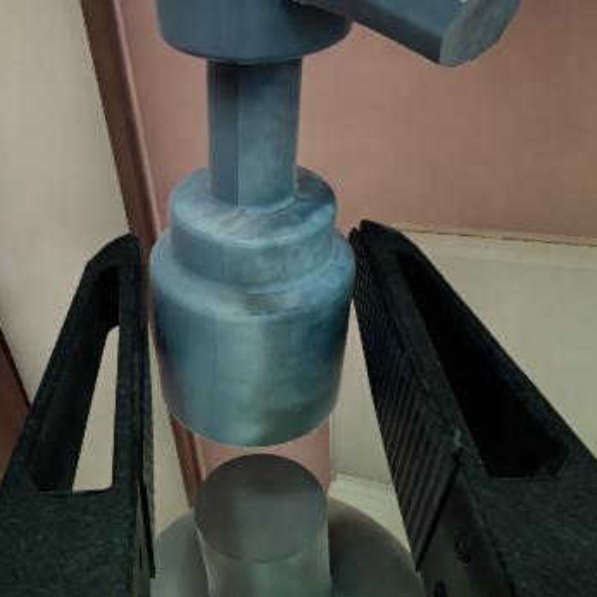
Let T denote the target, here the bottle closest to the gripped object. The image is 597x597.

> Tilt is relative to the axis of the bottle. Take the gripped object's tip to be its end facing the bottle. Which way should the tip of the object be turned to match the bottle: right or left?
Right

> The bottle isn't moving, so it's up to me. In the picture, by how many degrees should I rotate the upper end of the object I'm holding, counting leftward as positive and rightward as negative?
5°

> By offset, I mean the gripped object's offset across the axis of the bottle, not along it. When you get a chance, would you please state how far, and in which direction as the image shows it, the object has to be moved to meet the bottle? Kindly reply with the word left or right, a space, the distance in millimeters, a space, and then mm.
left 0.8 mm

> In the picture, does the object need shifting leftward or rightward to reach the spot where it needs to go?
It needs shifting leftward.

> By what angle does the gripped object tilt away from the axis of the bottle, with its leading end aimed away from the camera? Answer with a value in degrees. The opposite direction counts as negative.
1

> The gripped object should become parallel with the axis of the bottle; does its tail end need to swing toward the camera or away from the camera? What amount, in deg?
Away, 1°

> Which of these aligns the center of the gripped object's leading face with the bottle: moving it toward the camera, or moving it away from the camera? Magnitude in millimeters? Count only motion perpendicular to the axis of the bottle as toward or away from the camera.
Toward, 7.2 mm

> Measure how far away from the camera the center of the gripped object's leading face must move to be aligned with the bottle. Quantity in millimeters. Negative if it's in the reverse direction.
-7.2
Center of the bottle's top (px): (259, 504)
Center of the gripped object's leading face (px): (248, 382)
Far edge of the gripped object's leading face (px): (241, 325)
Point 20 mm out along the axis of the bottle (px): (249, 428)
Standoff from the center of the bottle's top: 23.5 mm
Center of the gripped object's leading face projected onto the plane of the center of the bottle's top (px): (259, 472)
